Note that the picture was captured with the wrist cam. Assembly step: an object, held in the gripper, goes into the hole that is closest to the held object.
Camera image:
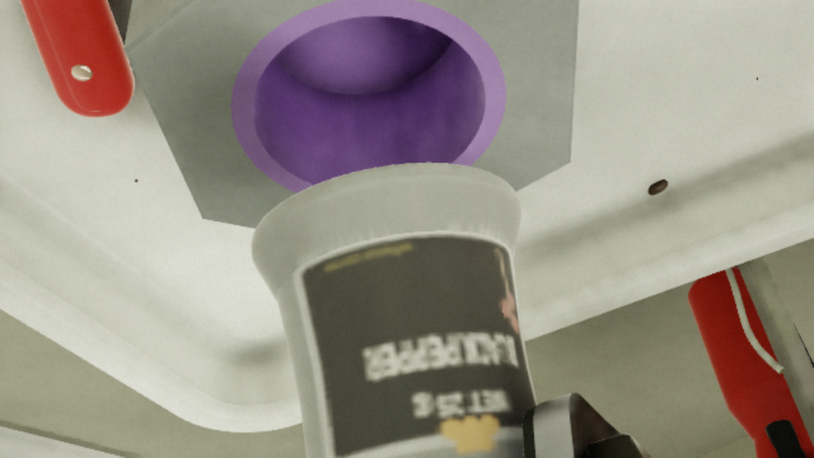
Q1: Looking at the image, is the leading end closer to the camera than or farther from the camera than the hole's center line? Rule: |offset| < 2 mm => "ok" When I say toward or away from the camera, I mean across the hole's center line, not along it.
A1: closer
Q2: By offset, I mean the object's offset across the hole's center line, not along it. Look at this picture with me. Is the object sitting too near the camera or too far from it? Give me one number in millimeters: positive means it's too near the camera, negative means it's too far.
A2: +6.9 mm
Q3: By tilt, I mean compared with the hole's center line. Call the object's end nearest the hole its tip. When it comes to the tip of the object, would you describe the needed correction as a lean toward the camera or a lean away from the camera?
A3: Away
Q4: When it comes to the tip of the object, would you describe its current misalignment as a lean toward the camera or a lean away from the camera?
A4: Toward
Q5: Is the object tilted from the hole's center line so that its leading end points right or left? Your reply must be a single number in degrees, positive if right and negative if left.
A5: -3
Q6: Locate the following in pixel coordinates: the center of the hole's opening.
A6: (370, 113)
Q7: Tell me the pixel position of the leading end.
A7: (386, 227)
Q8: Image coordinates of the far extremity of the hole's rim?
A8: (379, 191)
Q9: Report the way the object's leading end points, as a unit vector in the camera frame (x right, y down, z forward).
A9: [-0.17, -0.90, 0.40]
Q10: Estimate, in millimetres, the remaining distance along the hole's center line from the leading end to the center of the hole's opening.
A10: 35.5 mm
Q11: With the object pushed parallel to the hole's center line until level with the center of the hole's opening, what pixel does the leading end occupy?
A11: (369, 86)
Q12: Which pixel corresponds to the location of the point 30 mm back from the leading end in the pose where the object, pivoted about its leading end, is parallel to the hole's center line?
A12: (404, 388)
